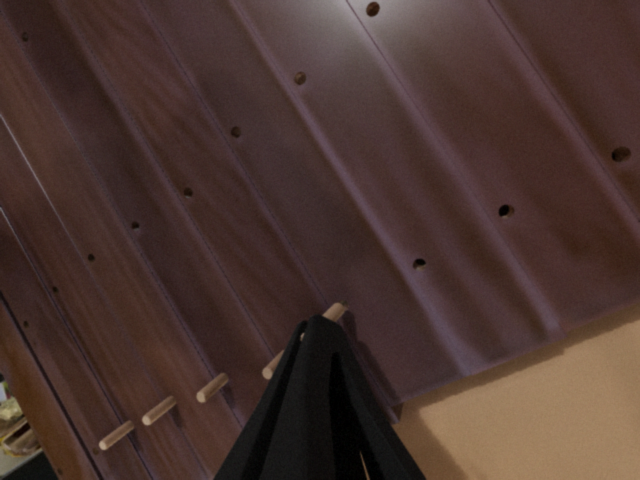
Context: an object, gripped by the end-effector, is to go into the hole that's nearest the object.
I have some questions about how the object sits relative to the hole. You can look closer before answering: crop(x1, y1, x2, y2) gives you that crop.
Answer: crop(300, 240, 400, 340)
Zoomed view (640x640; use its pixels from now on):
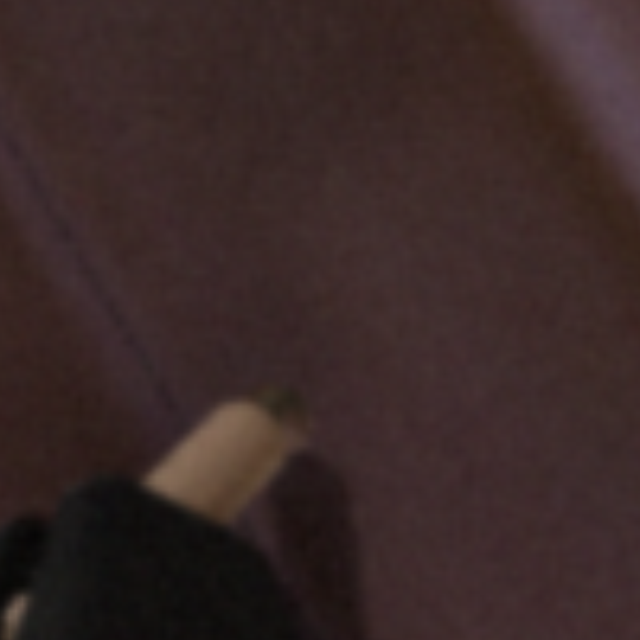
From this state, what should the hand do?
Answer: Swing the object's back end 7 degrees to the right and 6 degrees toward the top of the picture, pivoting on its leading end. Move the object 0.6 mm to the left and 1.5 mm toward the bottom of the picture. Then push it straight in.
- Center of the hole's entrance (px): (275, 419)
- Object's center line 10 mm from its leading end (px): (189, 498)
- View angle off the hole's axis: 24 degrees
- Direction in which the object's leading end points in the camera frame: [0.44, -0.23, 0.87]
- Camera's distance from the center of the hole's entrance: 16.7 cm
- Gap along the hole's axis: 8.2 mm
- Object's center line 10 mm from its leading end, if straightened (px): (207, 485)
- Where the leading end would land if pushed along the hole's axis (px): (283, 400)
